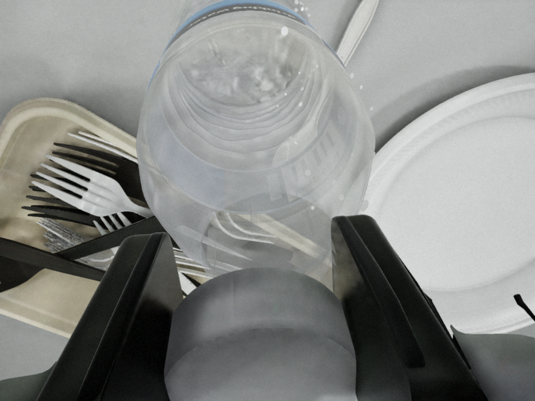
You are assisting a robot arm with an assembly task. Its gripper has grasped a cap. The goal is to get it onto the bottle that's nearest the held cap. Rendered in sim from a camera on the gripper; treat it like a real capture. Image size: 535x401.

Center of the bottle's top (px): (273, 285)
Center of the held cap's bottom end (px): (258, 330)
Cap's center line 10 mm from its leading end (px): (262, 384)
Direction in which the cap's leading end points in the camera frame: [-0.08, -0.55, 0.83]
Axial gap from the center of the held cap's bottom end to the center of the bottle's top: 2.6 mm
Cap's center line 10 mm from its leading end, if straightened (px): (263, 383)
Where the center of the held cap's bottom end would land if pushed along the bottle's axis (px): (257, 318)
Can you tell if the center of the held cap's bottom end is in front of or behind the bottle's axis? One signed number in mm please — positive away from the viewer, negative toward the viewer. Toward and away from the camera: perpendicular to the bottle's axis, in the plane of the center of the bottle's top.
7.3
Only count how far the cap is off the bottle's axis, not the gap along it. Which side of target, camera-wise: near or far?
Far.
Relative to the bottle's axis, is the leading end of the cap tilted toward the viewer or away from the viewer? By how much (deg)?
Toward, 0.5°
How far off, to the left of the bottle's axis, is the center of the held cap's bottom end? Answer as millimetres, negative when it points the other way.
3.3
